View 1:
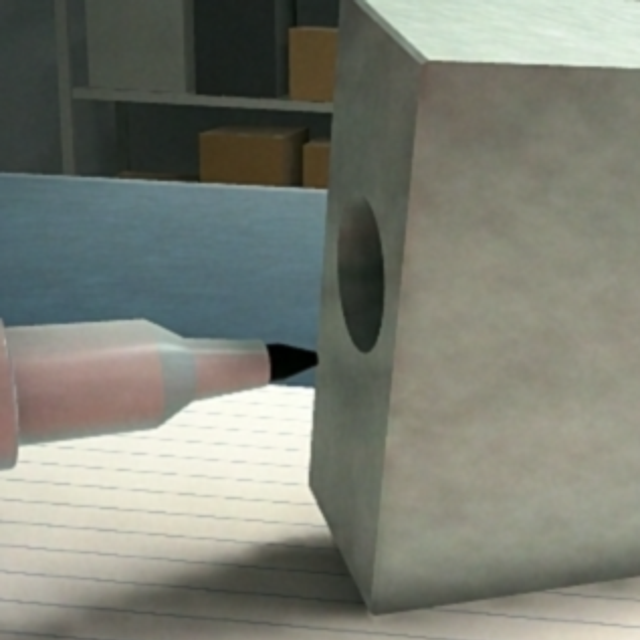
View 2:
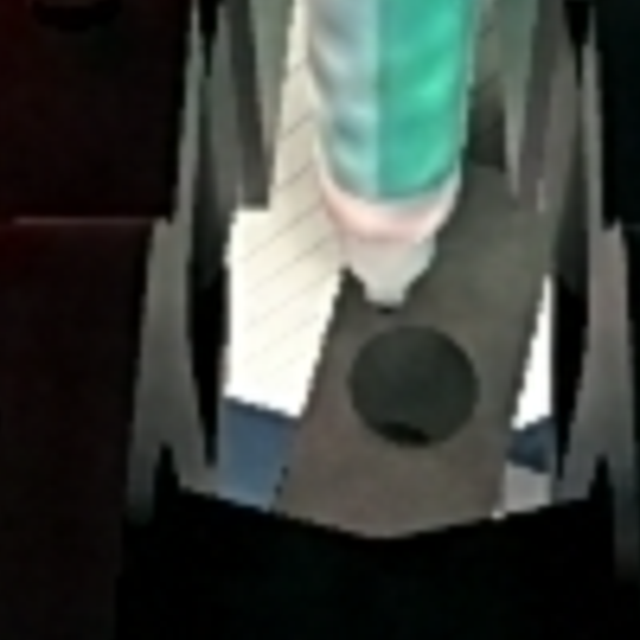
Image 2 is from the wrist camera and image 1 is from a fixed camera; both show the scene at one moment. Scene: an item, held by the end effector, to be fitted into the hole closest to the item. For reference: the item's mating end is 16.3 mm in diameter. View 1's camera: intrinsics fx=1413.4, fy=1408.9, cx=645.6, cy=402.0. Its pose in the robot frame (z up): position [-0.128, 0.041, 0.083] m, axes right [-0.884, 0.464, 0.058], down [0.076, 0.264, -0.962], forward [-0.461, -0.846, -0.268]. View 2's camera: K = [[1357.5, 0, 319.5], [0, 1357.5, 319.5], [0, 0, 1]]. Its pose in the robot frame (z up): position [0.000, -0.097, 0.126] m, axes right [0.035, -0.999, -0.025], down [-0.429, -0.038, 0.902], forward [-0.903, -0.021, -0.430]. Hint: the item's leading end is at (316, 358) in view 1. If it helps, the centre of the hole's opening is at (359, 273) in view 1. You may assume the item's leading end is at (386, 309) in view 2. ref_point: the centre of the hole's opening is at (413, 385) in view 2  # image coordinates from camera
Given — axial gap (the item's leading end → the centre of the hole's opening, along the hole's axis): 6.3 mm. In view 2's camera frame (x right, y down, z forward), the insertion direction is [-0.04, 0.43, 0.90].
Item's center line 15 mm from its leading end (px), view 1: (178, 371)
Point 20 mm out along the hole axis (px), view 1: (178, 279)
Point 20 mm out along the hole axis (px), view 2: (428, 324)
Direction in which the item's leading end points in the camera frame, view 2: [0.04, 0.44, 0.90]
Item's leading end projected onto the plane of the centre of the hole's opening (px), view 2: (383, 328)
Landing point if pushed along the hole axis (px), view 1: (370, 355)
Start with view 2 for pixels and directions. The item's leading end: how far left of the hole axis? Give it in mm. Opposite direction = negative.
5.9
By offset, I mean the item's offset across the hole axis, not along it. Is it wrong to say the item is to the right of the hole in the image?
Yes
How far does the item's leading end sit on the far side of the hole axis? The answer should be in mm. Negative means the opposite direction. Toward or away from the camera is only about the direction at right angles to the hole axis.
7.6
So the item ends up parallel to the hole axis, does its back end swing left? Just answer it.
No
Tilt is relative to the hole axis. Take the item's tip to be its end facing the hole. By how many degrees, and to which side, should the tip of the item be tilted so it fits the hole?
4.3° to the left
